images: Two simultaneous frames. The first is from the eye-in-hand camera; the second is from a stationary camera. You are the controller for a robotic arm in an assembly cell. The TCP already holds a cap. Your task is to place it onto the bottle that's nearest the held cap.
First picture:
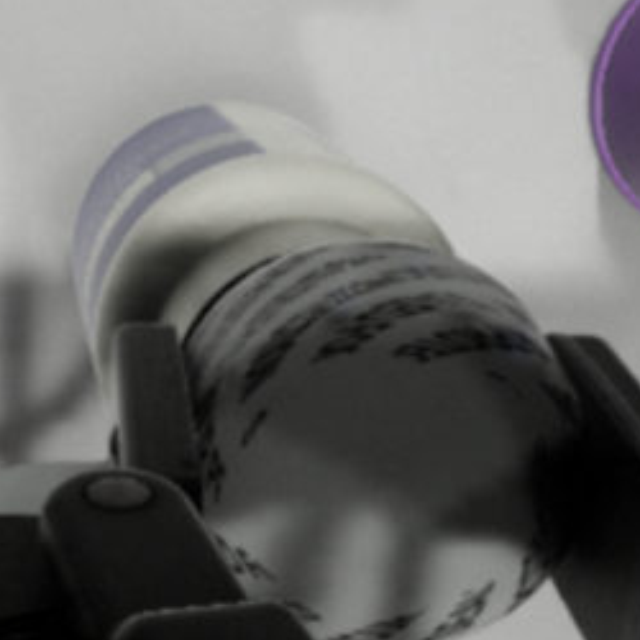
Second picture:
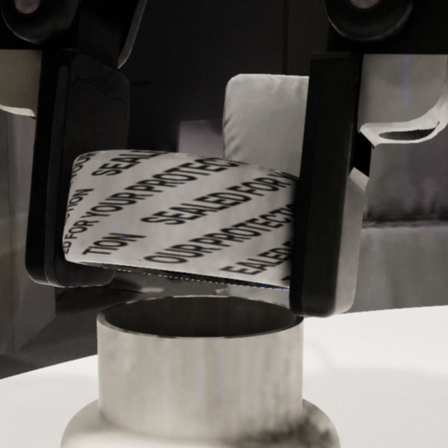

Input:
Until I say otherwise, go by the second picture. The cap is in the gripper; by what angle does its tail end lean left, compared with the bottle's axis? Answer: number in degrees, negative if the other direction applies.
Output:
-7.3

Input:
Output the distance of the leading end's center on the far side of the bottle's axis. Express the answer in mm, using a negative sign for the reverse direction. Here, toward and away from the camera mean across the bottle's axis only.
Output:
0

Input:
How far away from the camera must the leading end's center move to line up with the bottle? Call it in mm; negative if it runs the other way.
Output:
0

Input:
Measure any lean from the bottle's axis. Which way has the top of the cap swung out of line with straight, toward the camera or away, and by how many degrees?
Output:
Away from the camera, 11.1°
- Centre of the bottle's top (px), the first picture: [323, 398]
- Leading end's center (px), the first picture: [357, 404]
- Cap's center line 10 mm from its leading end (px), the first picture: [373, 456]
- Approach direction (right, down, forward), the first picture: [-0.04, -0.18, 0.98]
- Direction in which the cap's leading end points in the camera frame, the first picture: [0.01, -0.40, 0.92]
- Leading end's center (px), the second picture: [184, 275]
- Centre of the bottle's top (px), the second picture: [200, 314]
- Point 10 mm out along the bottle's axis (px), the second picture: [200, 253]
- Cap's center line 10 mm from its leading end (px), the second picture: [192, 214]
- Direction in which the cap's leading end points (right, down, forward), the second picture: [-0.13, 0.99, -0.04]
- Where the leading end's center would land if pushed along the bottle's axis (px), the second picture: [184, 315]
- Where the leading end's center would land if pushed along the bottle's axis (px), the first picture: [343, 386]
